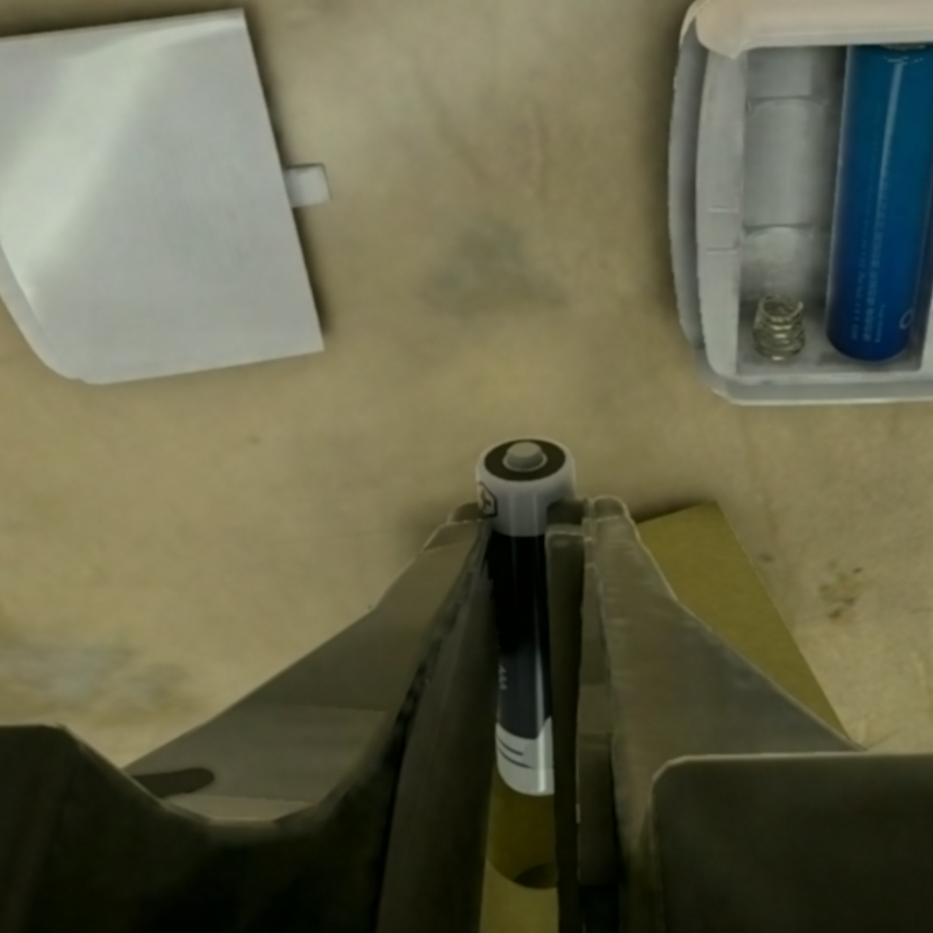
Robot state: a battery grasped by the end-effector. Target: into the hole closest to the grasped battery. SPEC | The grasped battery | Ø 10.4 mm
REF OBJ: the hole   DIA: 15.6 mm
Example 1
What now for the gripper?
Swing the battery's back end 17 deg to the near side, pivoting on its leading end. Move the battery 5 mm to the near side. Then guide it straight in.
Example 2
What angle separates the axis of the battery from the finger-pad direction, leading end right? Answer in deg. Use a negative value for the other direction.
0
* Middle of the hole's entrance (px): (545, 824)
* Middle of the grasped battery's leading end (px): (542, 765)
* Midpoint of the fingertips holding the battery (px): (526, 513)
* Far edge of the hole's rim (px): (540, 764)
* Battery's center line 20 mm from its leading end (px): (534, 629)
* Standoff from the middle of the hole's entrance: 5 mm
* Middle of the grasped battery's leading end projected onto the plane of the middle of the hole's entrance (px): (544, 787)
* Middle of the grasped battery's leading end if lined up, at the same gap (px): (543, 802)
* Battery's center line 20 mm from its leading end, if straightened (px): (535, 671)
